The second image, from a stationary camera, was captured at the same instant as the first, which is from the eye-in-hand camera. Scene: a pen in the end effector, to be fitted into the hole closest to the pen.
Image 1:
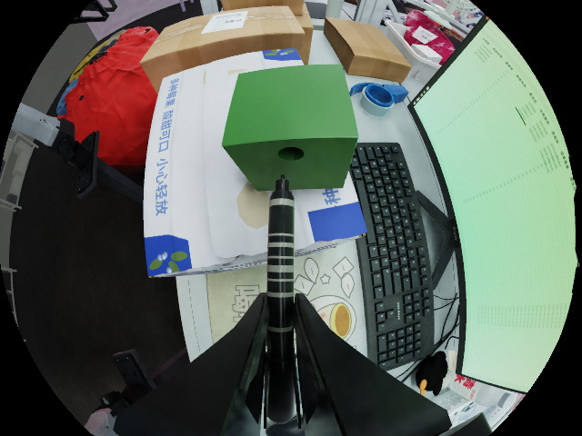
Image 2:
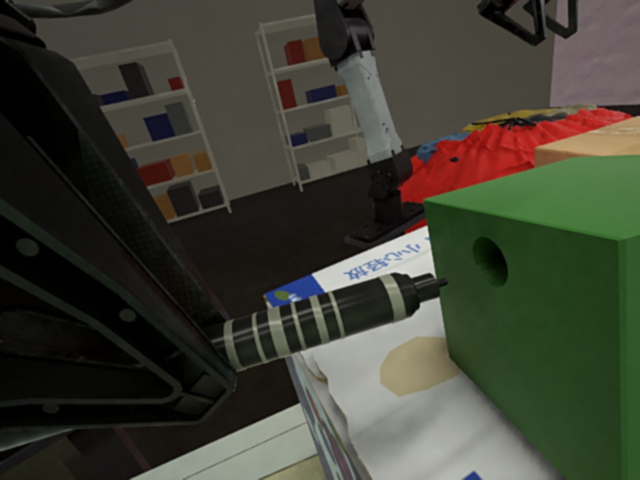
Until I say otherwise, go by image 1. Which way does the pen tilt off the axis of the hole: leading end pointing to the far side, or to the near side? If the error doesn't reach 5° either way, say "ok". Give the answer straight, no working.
ok
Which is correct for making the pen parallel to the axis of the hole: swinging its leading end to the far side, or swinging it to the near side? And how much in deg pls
0°
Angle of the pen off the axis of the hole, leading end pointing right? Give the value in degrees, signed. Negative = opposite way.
0
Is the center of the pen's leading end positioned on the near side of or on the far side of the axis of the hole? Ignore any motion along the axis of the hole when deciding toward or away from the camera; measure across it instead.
far side
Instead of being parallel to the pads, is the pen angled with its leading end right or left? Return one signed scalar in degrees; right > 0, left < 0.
1
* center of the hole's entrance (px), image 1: (291, 154)
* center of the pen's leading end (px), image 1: (282, 174)
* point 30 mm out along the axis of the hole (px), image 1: (290, 210)
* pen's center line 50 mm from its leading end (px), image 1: (280, 275)
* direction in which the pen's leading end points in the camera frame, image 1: [0.01, -0.97, 0.23]
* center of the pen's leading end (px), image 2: (447, 280)
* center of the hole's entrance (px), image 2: (489, 261)
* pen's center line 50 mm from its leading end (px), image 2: (267, 335)
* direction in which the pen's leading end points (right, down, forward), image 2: [0.96, -0.27, 0.09]
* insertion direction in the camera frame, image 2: [0.96, -0.27, 0.09]
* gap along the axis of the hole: 9 mm
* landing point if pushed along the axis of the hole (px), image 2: (479, 271)
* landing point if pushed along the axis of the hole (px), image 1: (283, 158)
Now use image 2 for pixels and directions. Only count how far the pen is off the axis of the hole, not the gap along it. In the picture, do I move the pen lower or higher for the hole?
Move it higher in the picture.
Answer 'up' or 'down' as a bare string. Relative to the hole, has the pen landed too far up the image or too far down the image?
down
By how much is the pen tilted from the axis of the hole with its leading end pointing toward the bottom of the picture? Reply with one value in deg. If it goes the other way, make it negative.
0
